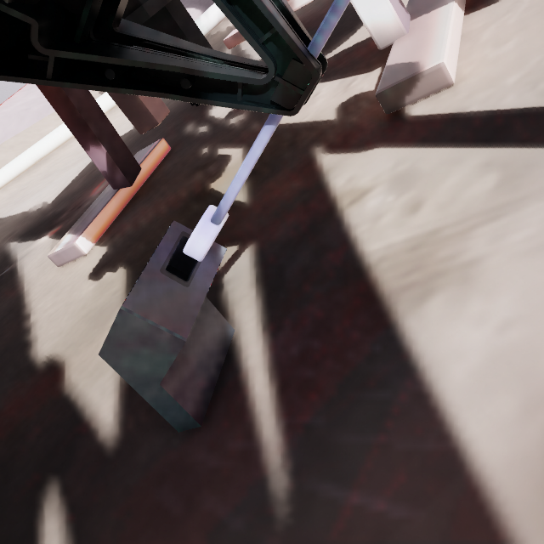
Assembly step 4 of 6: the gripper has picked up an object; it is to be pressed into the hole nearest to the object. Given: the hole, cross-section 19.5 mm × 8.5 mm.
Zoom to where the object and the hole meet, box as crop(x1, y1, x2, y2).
crop(90, 120, 350, 380)
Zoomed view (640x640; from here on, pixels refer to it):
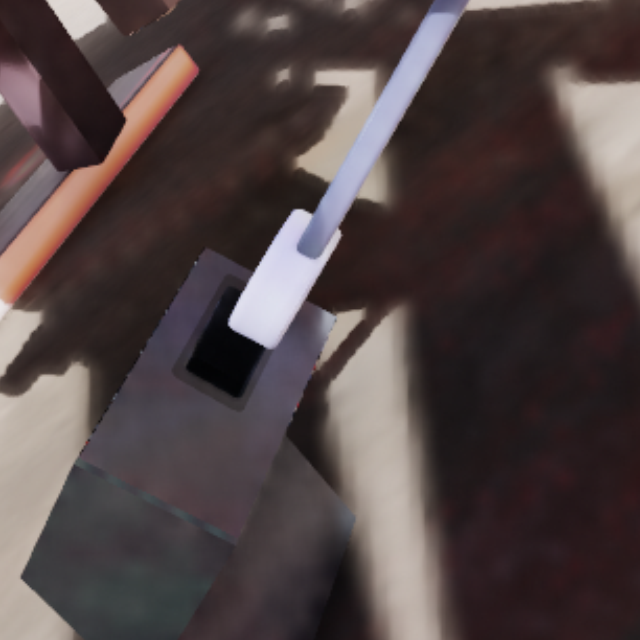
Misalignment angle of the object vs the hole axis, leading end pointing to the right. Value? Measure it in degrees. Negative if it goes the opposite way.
-1
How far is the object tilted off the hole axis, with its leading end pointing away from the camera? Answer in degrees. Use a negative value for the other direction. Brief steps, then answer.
If it were straight, the object would be seen about 49° from end-on
It's seen about 56° from end-on
Its tail end leans 56 - 49 = 7° further from the camera, so its leading end points nearer to the camera
Final answer: -7
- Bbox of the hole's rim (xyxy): [180, 284, 283, 399]
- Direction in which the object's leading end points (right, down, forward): [-0.48, 0.70, 0.53]
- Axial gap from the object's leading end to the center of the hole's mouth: 3.4 mm
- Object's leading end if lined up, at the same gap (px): (243, 322)
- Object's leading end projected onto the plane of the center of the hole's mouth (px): (246, 346)
